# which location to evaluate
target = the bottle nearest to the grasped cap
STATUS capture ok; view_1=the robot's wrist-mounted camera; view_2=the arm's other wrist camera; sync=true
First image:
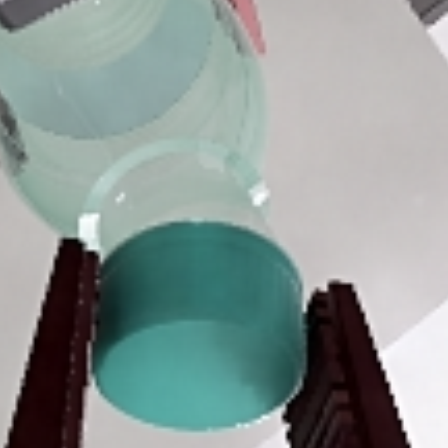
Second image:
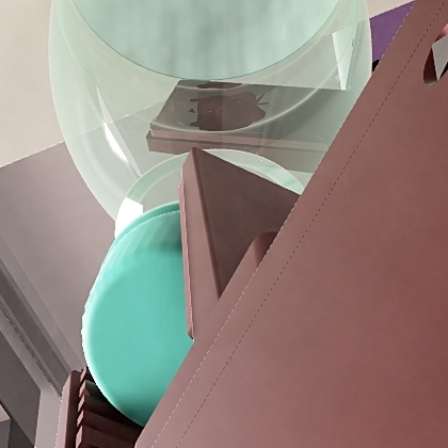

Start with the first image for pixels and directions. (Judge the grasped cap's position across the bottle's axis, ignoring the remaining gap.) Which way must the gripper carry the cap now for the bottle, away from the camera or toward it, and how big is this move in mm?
Toward the camera, 2.2 mm.
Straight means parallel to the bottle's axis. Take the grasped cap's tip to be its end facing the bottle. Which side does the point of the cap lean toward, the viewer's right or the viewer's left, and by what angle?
The viewer's right, 16.7°
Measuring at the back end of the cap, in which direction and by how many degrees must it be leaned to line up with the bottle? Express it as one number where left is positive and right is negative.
-16.7°
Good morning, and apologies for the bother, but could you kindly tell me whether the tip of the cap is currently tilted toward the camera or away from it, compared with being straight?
Toward
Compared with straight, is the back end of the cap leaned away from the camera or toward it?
Away from the camera
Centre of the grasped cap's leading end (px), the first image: (198, 292)
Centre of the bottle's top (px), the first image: (177, 227)
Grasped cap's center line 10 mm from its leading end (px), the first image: (198, 342)
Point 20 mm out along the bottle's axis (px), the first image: (205, 295)
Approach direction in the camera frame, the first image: [-0.27, -0.47, 0.84]
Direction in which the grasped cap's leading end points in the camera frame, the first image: [-0.03, -0.66, 0.75]
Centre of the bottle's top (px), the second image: (216, 238)
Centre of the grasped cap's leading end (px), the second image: (204, 298)
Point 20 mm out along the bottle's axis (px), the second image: (219, 319)
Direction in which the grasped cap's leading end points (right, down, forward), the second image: [0.12, -0.43, 0.90]
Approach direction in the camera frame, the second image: [-0.03, -0.67, 0.74]
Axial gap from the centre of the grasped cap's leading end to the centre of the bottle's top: 16.0 mm
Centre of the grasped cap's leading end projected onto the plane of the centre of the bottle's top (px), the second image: (203, 234)
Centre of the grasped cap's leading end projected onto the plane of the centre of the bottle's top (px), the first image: (176, 238)
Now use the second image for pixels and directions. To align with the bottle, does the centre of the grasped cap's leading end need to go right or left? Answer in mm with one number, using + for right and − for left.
2.2
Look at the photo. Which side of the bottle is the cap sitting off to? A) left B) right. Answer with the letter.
A
